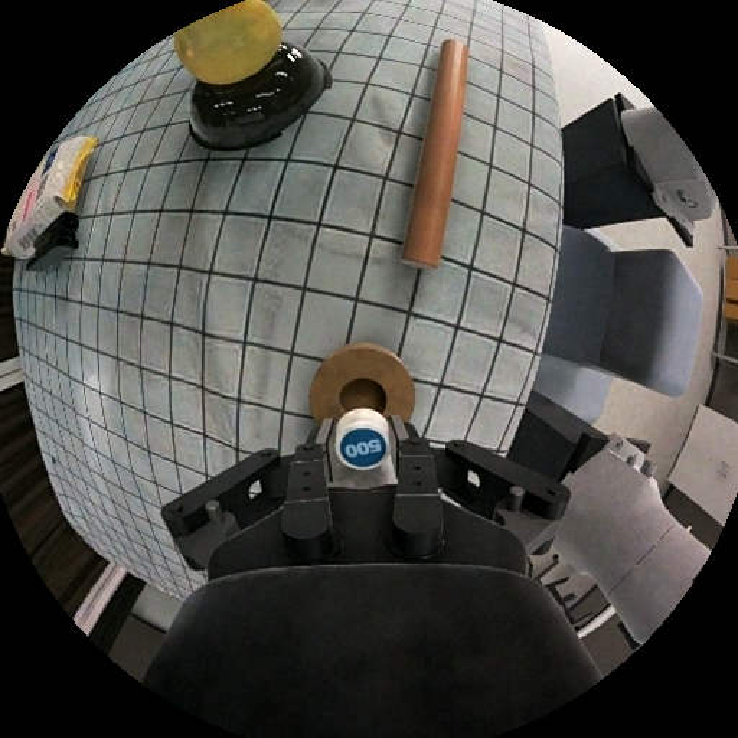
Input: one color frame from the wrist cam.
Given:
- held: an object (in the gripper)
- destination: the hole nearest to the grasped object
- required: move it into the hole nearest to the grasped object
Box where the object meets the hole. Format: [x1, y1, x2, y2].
[300, 350, 450, 500]
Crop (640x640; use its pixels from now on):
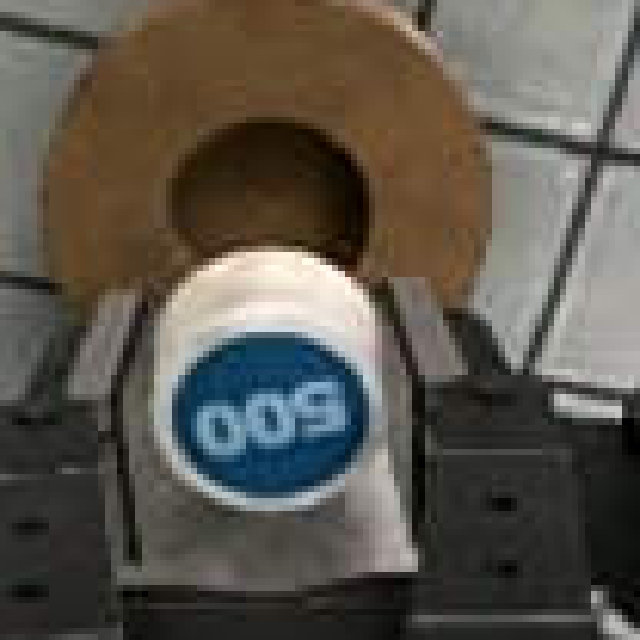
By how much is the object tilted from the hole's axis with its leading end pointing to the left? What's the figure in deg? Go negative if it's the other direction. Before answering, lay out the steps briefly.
Leading end at (268, 352)
10 mm back along its center line: (269, 390)
If it were straight, that would be at (270, 389)
The difference has a component of 0.7 px to the left
At about 7.74 px/mm, that's 0.7 / 7.74 = 0.1 mm
Its rear end leans asin(0.1 / 10) = 1° that way, so its leading end points to the right
=> -1
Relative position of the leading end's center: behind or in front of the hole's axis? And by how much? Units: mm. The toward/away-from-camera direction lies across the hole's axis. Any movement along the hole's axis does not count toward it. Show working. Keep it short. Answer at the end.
Leading end at (268, 352), hole at (268, 218)
Gap along the axis ≈ 28.6 mm
Pushed straight in, it lands at (263, 267)
Its miss has a component of 48.6 px away from the viewer
Scale that way ≈ 5.77 px/mm
Offset = 48.6 / 5.77 = 8.4 mm
=> Behind, 8.4 mm
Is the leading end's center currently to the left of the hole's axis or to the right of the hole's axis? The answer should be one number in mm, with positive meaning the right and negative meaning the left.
-1.2
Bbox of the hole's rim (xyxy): [163, 117, 372, 311]
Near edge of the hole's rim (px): (262, 117)
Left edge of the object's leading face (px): (155, 358)
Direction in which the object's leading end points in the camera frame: [-0.04, -0.27, 0.96]
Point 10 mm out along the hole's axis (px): (270, 243)
